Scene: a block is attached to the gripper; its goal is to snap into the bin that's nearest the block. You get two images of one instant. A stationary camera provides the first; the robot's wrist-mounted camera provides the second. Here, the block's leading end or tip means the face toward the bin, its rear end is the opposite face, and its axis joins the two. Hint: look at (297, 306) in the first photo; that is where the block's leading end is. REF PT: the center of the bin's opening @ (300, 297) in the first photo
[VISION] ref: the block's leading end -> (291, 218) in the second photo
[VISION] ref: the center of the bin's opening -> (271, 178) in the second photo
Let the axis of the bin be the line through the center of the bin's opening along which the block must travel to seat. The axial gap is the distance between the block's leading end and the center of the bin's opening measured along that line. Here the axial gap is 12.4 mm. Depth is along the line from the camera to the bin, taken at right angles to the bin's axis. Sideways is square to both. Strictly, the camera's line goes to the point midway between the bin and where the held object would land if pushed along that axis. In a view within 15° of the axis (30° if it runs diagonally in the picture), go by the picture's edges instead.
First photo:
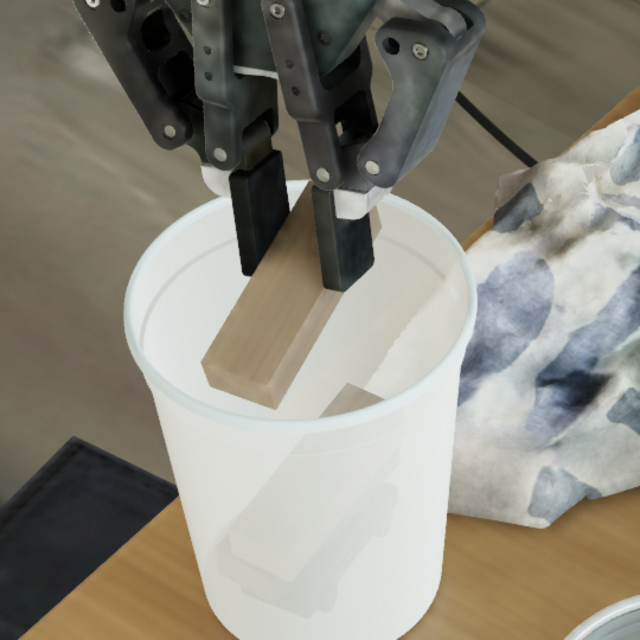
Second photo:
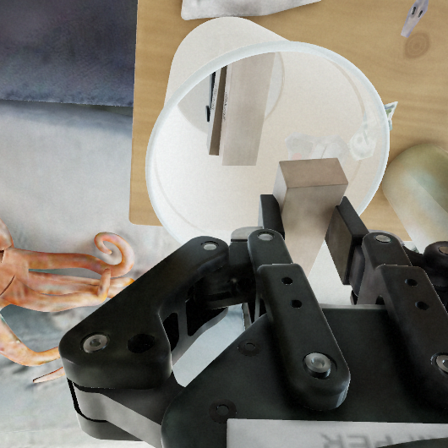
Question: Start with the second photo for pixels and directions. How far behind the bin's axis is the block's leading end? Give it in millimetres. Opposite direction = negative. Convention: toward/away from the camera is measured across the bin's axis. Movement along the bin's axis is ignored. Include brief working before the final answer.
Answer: The second photo: leading end at (291, 218), bin at (271, 178)
The first photo: leading end at (297, 306), bin at (300, 297)
Let g be the gap along the axis, d the offset away from the second photo's camera, and s the offset to the right in the second photo
s ≈ 0.8 mm
In the second photo it looks 20.9 mm out along the axis: 0.57 g + 0.82 d = 20.9
In the first photo it looks -2.6 mm out along the axis: 0.72 g - 0.69 d - 0.08 s = -2.6
Solving: g = 12.5 mm, d = 16.8 mm
So: 16.8
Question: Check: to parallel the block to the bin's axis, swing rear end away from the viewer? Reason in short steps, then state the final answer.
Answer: Leading end at (291, 218)
10 mm back along its center line: (296, 234)
If it were straight, that would be at (297, 231)
The difference has a component of 3.4 px away from the viewer
At about 1.58 px/mm, that's 3.4 / 1.58 = 2.2 mm
Its rear end leans asin(2.2 / 10) = 13° that way, so its leading end points toward the viewer
So: No
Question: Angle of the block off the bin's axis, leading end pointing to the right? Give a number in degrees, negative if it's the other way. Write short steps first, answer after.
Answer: Leading end at (291, 218)
10 mm back along its center line: (296, 234)
If it were straight, that would be at (297, 231)
The difference has a component of 2.3 px to the left
At about 2.2 px/mm, that's 2.3 / 2.2 = 1.0 mm
Its rear end leans asin(1.0 / 10) = 6° that way, so its leading end points to the right
So: 6
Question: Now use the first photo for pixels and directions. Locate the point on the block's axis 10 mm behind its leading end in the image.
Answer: (291, 288)
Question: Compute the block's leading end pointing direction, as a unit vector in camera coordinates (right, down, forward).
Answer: [0.15, 0.56, 0.82]
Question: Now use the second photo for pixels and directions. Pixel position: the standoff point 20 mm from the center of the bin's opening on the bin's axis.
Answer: (282, 202)
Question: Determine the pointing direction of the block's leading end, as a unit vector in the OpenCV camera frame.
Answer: [-0.16, -0.81, 0.56]
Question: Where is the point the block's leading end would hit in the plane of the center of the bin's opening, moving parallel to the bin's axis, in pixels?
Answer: (284, 203)
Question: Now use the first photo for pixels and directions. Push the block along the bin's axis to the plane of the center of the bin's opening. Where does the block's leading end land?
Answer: (299, 333)
